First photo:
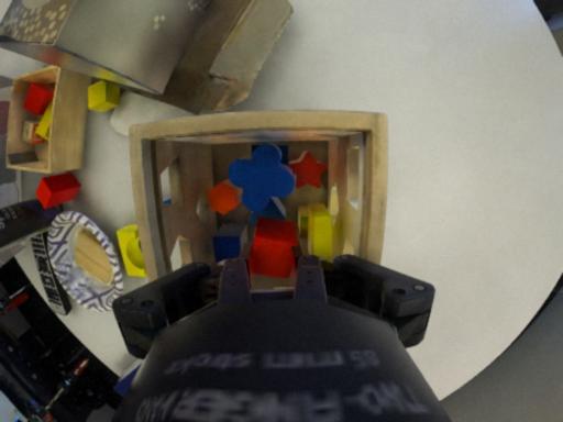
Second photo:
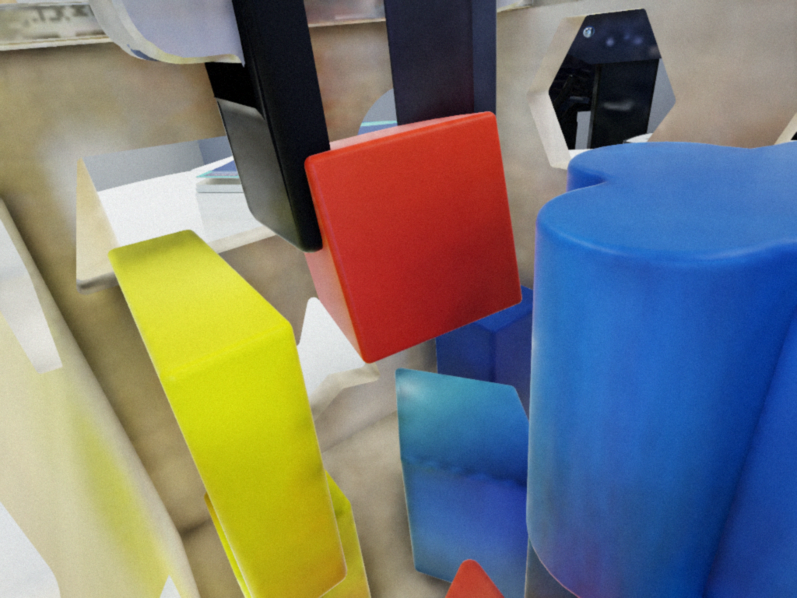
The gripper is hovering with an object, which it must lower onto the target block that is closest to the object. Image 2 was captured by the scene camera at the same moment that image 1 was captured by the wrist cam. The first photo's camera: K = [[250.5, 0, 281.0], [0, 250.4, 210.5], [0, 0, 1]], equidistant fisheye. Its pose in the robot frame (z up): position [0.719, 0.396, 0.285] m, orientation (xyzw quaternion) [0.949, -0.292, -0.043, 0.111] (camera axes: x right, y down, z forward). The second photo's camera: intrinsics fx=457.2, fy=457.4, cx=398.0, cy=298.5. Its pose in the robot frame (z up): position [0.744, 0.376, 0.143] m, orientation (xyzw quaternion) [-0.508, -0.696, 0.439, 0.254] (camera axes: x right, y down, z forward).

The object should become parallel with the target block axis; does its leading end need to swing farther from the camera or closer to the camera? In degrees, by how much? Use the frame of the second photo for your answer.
3° farther

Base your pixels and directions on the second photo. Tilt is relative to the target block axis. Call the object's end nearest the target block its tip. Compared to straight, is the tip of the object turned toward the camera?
Yes

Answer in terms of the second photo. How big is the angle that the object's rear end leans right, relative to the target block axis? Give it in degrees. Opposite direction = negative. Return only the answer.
-7

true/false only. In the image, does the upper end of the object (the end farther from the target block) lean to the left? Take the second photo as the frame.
true

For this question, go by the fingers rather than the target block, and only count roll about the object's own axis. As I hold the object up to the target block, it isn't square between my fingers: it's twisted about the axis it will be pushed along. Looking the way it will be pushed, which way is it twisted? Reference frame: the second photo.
Clockwise

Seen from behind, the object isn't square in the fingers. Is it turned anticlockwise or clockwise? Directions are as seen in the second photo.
clockwise

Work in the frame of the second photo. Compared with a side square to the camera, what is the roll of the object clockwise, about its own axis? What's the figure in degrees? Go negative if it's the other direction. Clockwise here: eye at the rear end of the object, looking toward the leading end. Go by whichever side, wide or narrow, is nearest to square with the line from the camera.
-19

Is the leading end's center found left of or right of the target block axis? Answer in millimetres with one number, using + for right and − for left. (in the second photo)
-8.2

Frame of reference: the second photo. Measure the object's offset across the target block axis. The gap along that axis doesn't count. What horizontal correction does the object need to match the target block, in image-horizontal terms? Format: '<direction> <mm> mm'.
right 8.2 mm
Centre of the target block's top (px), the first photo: (267, 219)
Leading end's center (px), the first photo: (273, 236)
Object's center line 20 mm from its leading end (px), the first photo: (273, 248)
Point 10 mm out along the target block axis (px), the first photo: (266, 223)
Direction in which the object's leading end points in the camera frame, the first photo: [-0.04, -0.35, 0.94]
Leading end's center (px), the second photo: (411, 303)
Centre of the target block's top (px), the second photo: (459, 417)
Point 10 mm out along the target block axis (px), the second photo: (458, 382)
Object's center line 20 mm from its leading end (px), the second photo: (389, 200)
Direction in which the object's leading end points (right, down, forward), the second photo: [0.20, 0.88, 0.42]
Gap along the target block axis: 29.9 mm
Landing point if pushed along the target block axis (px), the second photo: (422, 419)
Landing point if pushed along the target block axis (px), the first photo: (274, 225)
